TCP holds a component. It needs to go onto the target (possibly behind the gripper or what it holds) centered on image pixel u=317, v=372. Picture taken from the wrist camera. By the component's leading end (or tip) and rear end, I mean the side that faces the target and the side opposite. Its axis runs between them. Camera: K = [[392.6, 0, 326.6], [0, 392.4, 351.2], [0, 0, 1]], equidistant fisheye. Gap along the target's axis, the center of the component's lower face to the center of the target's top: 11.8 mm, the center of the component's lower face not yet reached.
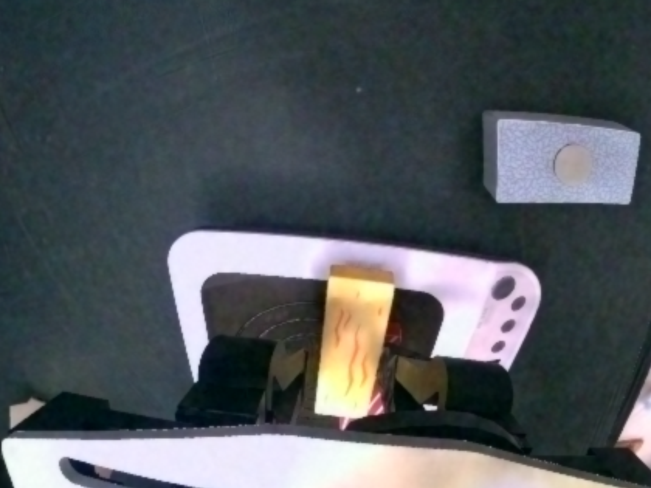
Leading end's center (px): [350, 342]
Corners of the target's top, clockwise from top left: [160, 230], [498, 264], [415, 458], [207, 435]
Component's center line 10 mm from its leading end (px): [349, 357]
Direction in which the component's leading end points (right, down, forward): [0.08, -0.63, 0.77]
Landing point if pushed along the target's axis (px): [351, 325]
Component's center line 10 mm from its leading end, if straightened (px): [350, 358]
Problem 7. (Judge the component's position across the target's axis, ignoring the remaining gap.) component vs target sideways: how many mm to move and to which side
14.8 mm, left
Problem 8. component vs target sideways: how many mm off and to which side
14.8 mm, right
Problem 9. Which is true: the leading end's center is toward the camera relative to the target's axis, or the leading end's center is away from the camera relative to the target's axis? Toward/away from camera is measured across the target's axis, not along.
Toward
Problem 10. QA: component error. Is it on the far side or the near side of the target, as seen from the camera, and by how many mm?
Near side, 33.9 mm
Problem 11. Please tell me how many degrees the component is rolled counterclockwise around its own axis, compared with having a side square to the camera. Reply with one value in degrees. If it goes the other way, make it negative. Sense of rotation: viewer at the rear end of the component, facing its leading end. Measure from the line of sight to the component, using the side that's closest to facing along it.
-4
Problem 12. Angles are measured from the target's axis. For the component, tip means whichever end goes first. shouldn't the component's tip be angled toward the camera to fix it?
yes
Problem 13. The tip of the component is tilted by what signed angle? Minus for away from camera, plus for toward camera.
-5°
